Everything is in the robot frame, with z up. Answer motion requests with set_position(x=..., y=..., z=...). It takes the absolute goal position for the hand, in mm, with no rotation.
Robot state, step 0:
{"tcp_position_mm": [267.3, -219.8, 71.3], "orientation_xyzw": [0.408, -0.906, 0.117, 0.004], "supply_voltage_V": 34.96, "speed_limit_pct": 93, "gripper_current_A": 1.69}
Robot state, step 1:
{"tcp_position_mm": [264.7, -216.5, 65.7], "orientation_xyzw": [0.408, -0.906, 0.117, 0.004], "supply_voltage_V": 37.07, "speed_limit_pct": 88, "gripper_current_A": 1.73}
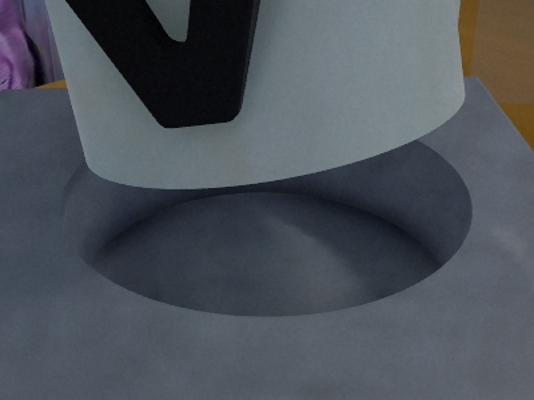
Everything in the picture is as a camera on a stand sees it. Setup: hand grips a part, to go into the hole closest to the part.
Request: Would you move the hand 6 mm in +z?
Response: set_position(x=264.7, y=-216.5, z=71.7)
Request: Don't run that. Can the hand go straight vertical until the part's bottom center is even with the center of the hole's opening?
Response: set_position(x=264.7, y=-216.5, z=53.6)
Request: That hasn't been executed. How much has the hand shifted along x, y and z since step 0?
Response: [-2.6, 3.3, -5.6]
